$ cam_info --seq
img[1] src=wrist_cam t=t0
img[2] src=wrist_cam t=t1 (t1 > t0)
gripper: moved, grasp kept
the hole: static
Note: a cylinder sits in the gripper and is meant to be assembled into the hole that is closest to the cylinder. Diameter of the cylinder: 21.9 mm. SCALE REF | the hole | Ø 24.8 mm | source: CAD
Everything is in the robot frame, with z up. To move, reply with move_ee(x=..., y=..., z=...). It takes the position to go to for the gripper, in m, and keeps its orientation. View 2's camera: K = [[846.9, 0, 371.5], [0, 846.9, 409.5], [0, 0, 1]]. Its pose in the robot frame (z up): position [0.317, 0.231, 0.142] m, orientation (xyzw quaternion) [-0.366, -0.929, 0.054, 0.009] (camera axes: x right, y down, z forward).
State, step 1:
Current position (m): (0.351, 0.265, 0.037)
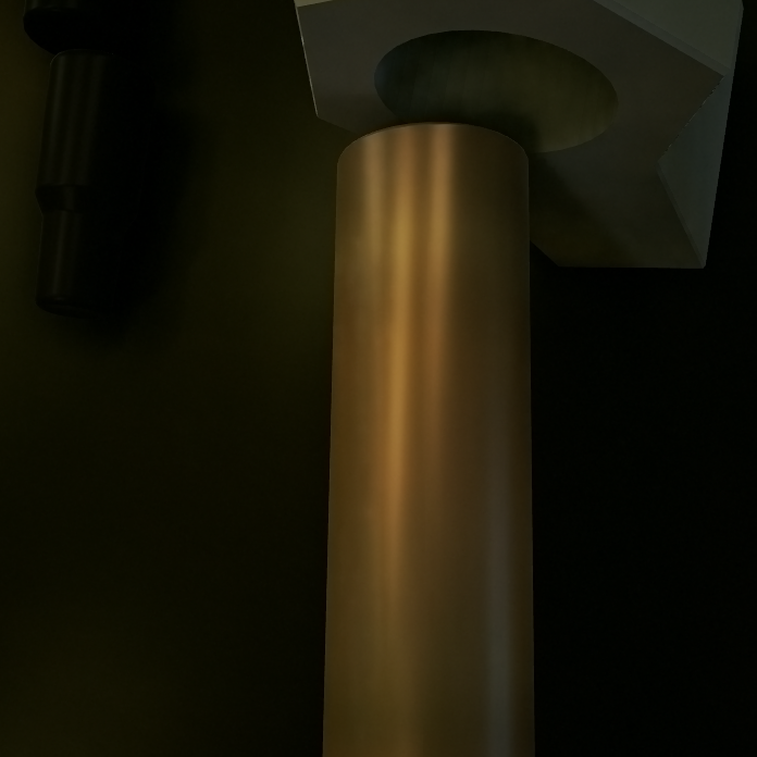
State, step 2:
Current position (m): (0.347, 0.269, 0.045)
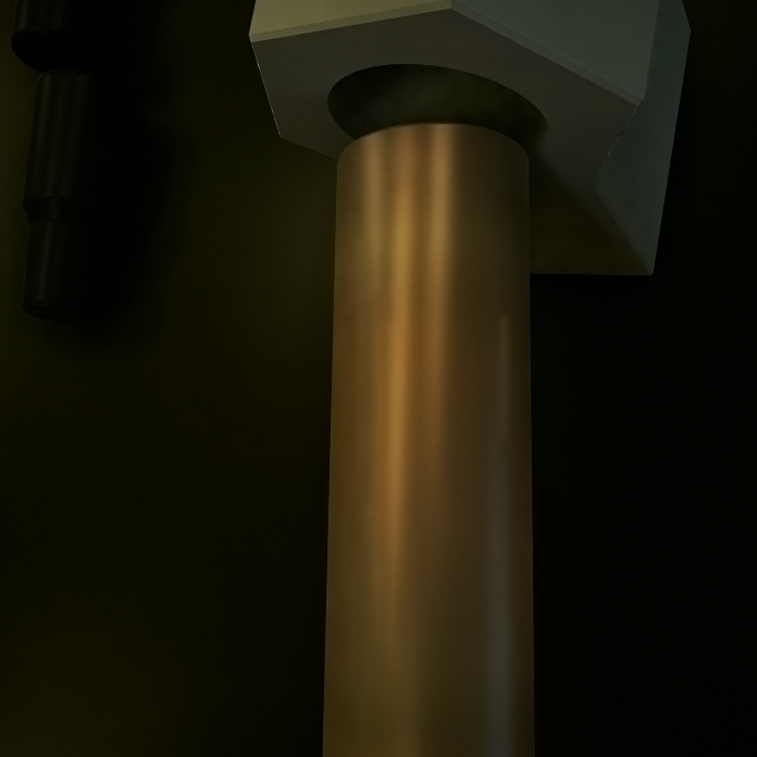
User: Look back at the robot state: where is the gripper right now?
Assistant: (0.347, 0.269, 0.045)
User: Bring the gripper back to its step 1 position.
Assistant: move_ee(x=0.351, y=0.265, z=0.037)
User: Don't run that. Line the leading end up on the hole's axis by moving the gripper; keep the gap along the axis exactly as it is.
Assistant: move_ee(x=0.347, y=0.269, z=0.049)
